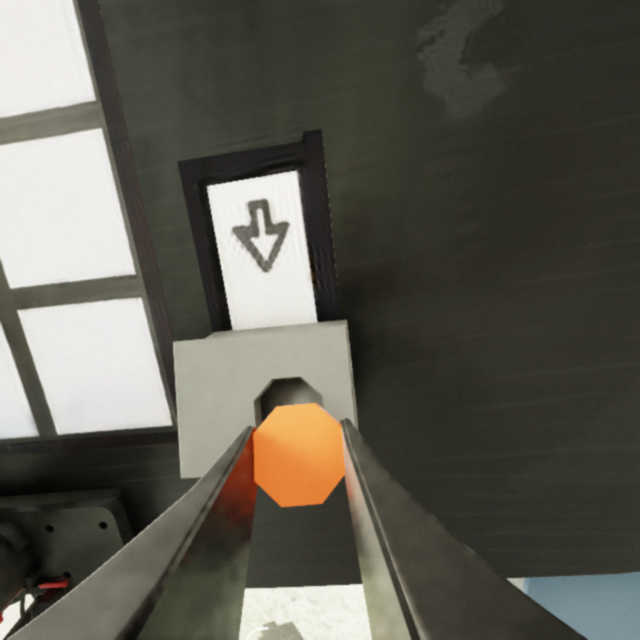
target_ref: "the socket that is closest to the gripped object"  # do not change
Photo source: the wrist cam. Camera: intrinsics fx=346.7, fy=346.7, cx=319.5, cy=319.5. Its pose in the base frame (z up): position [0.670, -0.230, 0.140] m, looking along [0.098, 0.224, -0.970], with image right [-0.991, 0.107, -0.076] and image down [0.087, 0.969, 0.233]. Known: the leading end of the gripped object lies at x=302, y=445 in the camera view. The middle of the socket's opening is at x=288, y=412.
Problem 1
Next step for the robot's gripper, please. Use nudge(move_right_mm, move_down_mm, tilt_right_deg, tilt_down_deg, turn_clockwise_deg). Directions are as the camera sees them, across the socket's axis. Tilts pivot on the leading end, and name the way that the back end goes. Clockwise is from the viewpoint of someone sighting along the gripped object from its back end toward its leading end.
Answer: nudge(-11.0, -5.1, -4, 9, 0)

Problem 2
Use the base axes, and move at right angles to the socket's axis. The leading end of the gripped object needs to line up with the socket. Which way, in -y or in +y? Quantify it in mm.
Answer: -y, 5.8 mm

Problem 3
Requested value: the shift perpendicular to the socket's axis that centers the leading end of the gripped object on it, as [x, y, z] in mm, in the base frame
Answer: [10.6, -5.8, -1.6]

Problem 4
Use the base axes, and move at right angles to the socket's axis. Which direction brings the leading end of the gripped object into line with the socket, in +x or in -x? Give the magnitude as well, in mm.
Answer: +x, 10.6 mm

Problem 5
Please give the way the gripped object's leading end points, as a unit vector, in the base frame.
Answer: [0.09, 0.44, -0.89]

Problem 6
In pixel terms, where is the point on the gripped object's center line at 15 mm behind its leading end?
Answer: x=299, y=451

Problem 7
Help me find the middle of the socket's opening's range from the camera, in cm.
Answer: 16.7 cm

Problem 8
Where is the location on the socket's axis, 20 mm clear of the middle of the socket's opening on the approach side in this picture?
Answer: x=280, y=422

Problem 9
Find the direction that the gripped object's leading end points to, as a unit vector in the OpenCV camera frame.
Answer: [0.02, 0.23, 0.97]

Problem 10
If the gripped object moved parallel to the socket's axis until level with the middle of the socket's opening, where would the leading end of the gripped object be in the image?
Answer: x=312, y=424
